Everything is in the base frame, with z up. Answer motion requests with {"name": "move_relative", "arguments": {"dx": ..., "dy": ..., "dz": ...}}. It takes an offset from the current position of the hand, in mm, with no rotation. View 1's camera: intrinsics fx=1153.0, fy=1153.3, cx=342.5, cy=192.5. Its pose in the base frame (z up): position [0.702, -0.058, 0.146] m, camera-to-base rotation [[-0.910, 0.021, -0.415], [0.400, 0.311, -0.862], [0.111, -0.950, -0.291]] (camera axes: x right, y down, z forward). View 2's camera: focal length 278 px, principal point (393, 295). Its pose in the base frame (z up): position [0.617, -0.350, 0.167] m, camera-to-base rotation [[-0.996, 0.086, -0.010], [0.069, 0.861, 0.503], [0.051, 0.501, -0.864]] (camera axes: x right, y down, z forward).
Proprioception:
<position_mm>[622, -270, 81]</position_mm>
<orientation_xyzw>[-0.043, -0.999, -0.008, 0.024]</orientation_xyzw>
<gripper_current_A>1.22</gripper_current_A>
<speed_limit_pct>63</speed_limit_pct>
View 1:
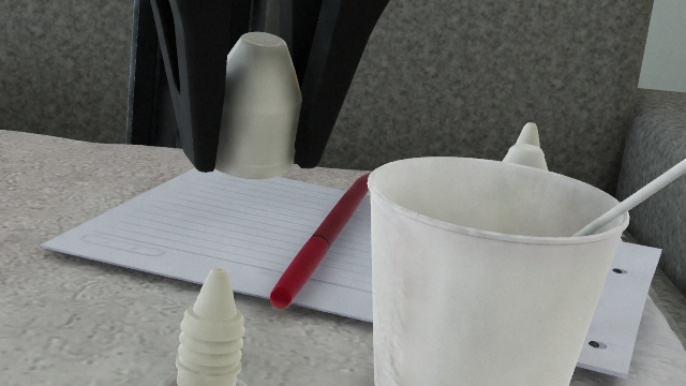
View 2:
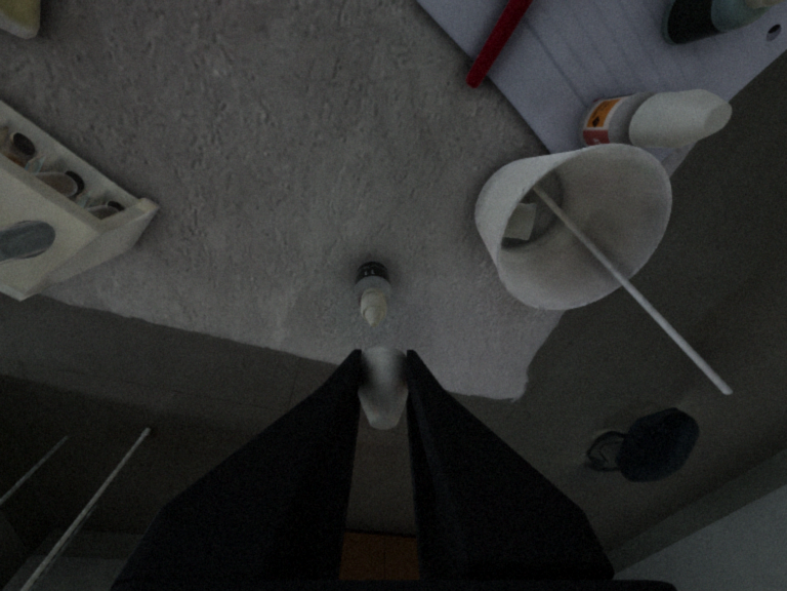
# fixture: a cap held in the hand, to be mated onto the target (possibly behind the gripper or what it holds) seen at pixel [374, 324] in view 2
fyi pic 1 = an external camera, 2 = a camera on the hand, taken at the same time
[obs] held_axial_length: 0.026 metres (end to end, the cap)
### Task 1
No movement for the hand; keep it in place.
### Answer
{"name": "move_relative", "arguments": {"dx": 0, "dy": 0, "dz": 0}}
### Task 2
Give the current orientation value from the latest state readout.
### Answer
[-0.043, -0.999, -0.008, 0.024]
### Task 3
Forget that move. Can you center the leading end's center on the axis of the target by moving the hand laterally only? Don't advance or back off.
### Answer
{"name": "move_relative", "arguments": {"dx": 4, "dy": 0, "dz": 0}}
